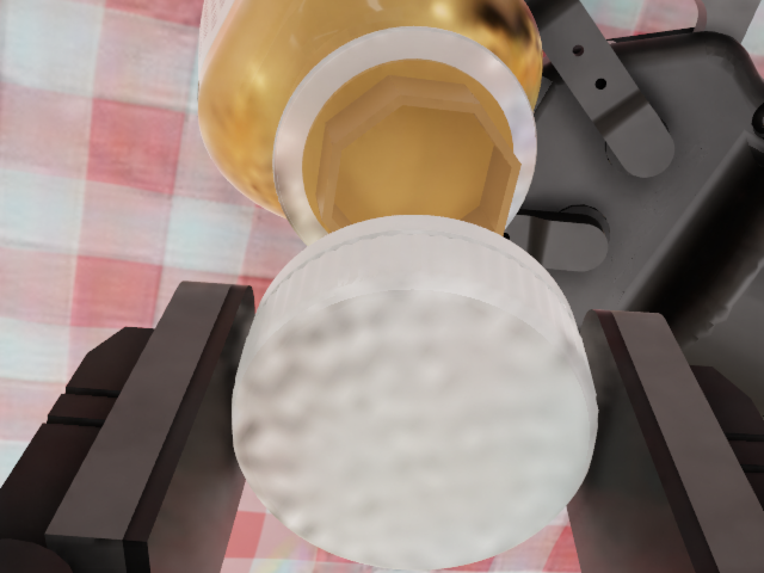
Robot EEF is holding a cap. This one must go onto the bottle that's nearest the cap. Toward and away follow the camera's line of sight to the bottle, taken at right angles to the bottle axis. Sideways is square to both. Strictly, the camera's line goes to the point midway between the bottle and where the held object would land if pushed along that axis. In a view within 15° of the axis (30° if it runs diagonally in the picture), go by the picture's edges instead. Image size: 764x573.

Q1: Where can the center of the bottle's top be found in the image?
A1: (421, 192)
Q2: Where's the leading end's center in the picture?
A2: (413, 364)
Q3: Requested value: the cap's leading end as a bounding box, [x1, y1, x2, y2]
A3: [249, 214, 579, 489]
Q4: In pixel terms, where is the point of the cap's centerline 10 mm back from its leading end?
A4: (412, 421)
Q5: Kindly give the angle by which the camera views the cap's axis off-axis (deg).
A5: 34
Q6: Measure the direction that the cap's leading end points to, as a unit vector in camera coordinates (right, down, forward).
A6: [0.04, -0.48, 0.88]
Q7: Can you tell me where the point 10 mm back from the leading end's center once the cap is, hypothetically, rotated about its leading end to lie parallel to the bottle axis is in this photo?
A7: (432, 423)
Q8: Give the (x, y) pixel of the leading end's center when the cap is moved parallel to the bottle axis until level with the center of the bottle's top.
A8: (364, 216)
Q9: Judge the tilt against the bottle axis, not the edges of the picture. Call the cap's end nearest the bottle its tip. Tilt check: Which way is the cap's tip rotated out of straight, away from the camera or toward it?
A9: The tip is rotated 6° away from the camera.
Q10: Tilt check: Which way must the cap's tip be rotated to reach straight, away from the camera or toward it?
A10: The tip must be rotated 6° toward the camera.
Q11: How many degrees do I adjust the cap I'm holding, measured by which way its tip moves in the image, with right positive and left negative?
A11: -10°
